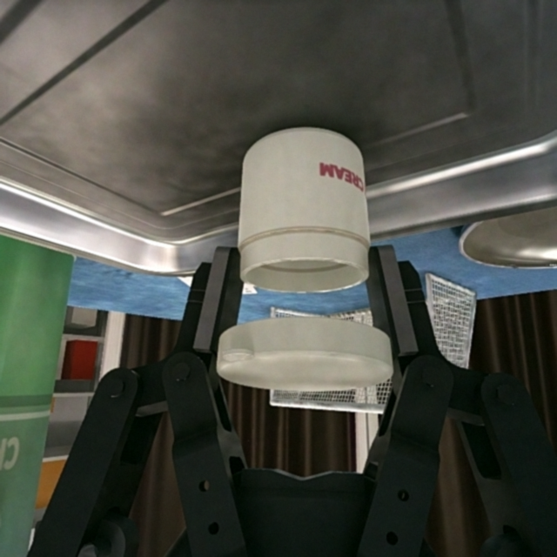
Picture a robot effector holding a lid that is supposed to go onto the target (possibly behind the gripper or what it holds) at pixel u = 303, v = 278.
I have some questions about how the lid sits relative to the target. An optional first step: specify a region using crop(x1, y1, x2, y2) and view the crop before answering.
crop(140, 130, 430, 420)
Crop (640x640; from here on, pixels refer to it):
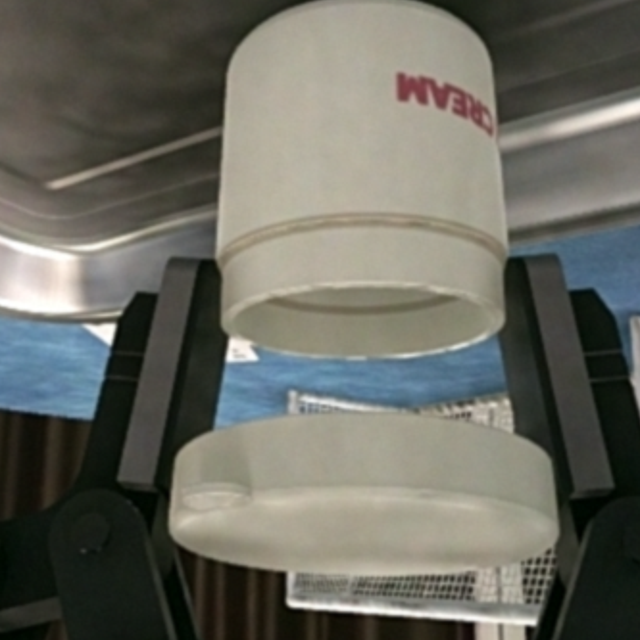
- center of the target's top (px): (361, 327)
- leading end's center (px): (360, 472)
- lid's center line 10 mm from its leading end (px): (360, 543)
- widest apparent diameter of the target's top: 285 px
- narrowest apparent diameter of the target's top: 76 px
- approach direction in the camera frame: [0.01, -0.96, 0.27]
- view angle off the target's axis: 75°
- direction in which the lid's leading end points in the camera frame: [0.03, -0.90, 0.43]

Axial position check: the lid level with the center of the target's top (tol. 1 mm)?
no
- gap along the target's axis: 24.0 mm
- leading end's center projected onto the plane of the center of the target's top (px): (358, 313)

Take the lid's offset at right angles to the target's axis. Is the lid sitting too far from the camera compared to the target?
No

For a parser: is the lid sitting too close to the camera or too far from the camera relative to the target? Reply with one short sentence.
It is too close to the camera.

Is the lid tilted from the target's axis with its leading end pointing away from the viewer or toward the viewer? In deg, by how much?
away, 10°

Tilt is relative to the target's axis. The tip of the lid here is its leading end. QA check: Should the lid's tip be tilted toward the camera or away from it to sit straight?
The tip should be tilted 10° toward the camera.

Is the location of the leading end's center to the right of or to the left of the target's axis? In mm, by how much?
left, 0.4 mm
